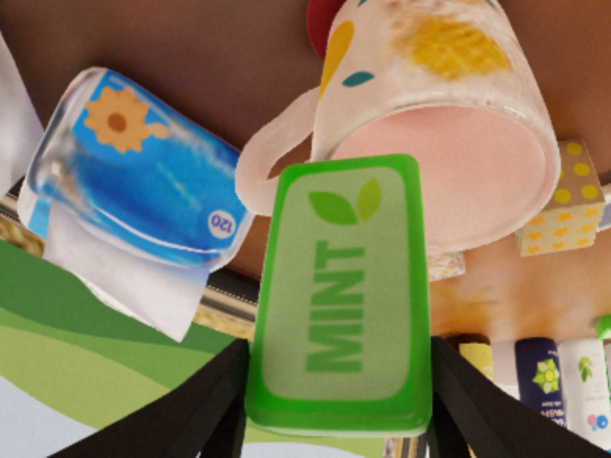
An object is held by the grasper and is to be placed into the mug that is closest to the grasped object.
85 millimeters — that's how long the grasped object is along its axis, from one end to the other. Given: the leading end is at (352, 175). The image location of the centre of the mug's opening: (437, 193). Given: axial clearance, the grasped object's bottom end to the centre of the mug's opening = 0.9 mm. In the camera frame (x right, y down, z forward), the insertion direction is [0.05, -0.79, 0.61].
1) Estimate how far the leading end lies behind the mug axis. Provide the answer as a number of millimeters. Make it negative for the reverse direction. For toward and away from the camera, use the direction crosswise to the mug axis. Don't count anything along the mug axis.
-12.4
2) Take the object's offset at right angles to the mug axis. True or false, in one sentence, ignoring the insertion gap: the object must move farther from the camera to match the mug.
True, it must move farther from the camera.
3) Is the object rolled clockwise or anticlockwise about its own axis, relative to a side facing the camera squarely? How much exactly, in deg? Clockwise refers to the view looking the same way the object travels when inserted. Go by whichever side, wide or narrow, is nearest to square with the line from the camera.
Anticlockwise, 13.2°
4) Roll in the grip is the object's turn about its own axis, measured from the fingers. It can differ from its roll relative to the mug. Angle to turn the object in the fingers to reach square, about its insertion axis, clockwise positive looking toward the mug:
+13.9°
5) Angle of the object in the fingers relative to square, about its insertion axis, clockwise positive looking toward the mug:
-13.9°
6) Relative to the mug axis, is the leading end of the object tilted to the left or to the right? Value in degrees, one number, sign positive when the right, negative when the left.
-0.3
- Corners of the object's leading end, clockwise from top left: (284, 162), (411, 148), (417, 189), (302, 199)
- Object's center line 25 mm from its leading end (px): (349, 238)
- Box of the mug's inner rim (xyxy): [322, 106, 549, 250]
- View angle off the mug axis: 53.0°
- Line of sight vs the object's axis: 50.9°
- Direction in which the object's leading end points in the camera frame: [0.04, -0.80, 0.60]
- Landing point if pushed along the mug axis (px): (352, 173)
